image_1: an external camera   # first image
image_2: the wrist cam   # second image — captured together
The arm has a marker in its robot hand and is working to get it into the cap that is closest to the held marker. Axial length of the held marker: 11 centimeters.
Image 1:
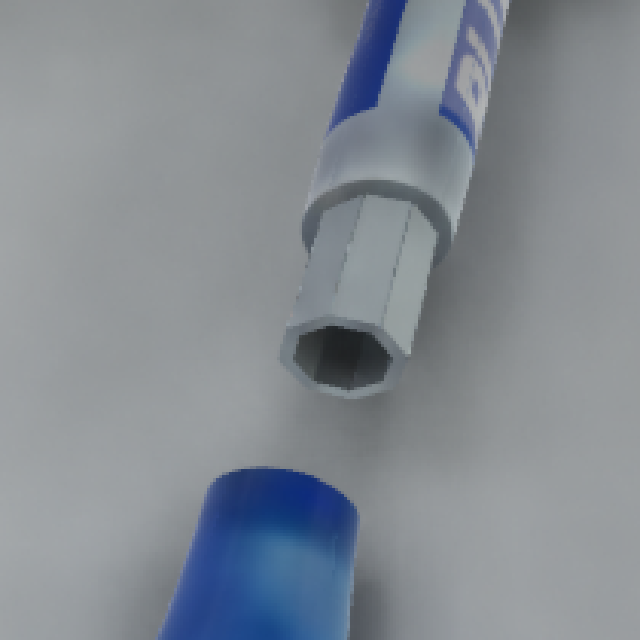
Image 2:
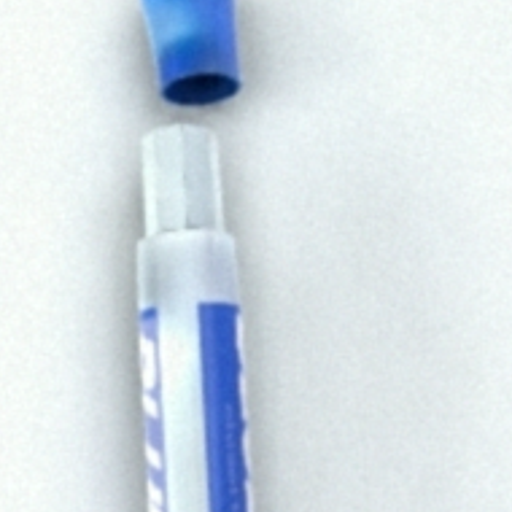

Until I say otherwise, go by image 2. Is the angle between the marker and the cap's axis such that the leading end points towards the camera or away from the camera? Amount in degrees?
0°

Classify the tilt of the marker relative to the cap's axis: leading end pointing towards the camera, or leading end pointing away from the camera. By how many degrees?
0°

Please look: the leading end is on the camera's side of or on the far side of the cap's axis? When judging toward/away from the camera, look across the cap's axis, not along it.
Camera's side

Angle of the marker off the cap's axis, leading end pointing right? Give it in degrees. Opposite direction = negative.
+3

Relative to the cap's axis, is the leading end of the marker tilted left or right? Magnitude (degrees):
Right, 3°

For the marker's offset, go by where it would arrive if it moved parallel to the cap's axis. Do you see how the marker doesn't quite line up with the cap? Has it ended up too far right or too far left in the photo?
It's ended up too far left.

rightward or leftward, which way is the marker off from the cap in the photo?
leftward
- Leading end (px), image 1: [341, 358]
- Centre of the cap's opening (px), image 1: [279, 512]
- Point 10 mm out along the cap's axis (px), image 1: [295, 438]
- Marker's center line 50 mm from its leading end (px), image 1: [420, 67]
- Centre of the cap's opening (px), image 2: [200, 89]
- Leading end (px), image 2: [179, 137]
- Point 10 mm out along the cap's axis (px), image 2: [206, 136]
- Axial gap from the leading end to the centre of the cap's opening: 13.4 mm
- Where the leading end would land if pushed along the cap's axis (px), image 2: [171, 71]
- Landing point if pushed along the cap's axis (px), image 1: [321, 461]

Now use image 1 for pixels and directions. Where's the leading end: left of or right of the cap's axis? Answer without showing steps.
Right

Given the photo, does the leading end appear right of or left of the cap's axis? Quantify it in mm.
Right, 3.0 mm
